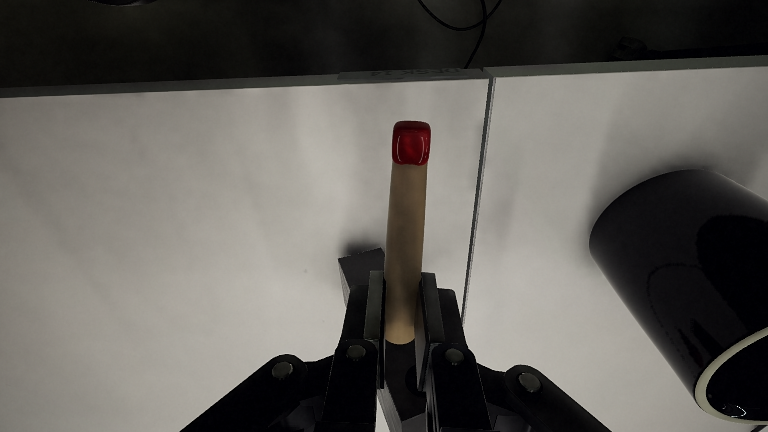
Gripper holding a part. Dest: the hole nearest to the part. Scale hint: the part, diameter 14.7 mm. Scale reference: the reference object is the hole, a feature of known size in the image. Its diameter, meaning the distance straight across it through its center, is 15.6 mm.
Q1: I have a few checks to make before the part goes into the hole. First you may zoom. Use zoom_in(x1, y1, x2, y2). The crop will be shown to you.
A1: zoom_in(230, 152, 510, 432)
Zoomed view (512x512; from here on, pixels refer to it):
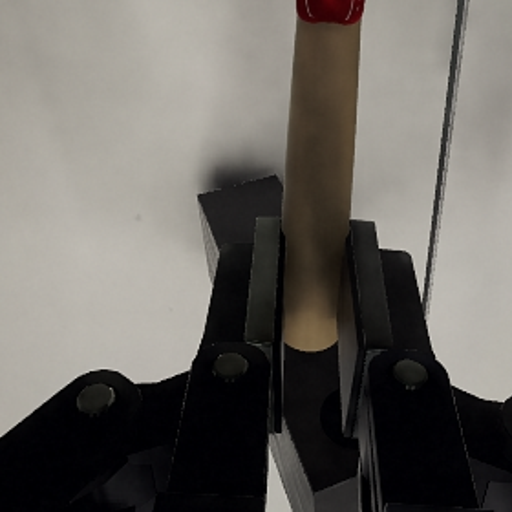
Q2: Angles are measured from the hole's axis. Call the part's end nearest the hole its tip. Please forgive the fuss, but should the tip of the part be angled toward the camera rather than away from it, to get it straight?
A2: No
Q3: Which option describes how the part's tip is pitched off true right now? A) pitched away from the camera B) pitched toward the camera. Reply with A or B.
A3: B
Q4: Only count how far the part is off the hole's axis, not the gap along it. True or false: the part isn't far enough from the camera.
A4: False
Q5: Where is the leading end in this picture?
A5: (308, 325)
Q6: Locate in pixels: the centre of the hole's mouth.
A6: (352, 416)
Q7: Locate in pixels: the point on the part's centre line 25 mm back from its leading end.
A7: (314, 237)
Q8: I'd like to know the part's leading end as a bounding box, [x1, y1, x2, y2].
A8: [276, 301, 341, 351]
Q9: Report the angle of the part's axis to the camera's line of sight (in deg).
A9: 43
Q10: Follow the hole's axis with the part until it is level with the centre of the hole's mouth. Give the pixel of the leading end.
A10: (310, 395)
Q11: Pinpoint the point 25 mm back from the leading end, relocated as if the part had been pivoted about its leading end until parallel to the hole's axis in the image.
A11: (306, 244)
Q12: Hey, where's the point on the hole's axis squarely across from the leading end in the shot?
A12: (354, 346)
